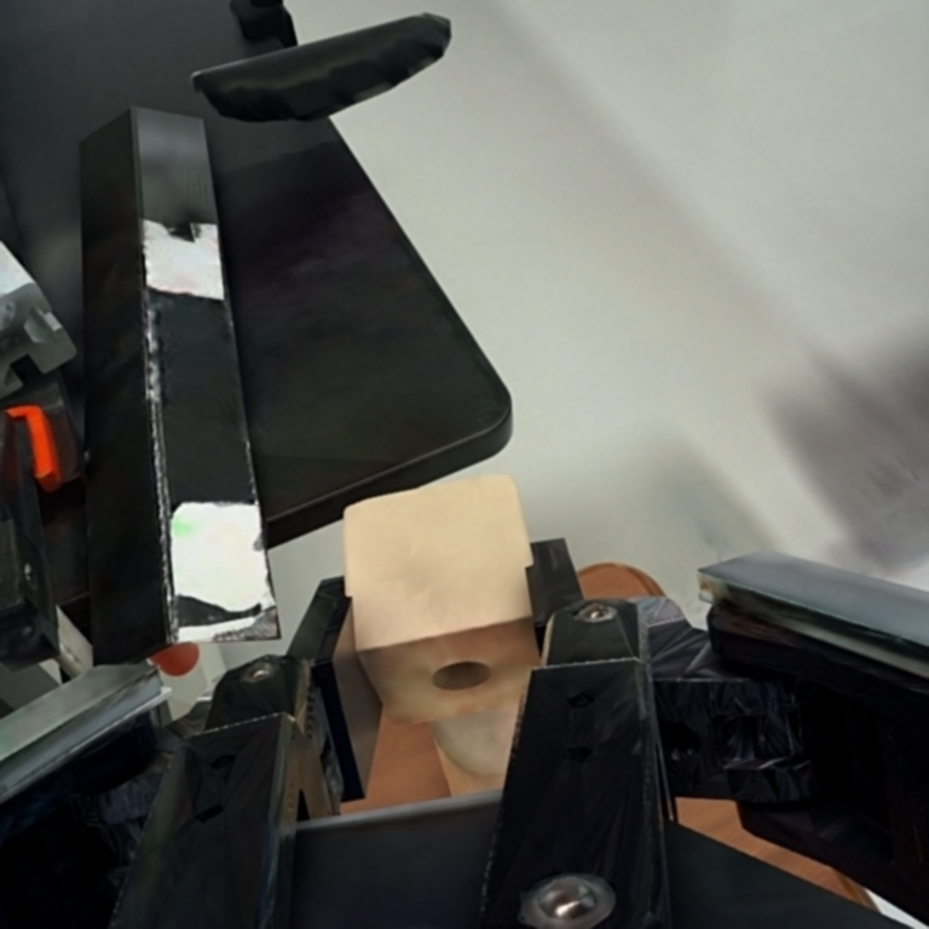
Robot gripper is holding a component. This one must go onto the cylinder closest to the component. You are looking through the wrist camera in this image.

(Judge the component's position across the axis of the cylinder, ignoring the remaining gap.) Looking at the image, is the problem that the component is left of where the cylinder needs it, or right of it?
It's left of it.
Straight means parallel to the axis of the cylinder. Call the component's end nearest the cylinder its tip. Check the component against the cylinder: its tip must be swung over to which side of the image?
Left
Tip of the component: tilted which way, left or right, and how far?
4° to the right
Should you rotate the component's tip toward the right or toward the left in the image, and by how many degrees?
Toward the left, 4°
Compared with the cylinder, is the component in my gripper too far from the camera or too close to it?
It's too far from the camera.
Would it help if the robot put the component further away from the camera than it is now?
No
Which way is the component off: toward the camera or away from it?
Away from the camera, 3.0 mm.
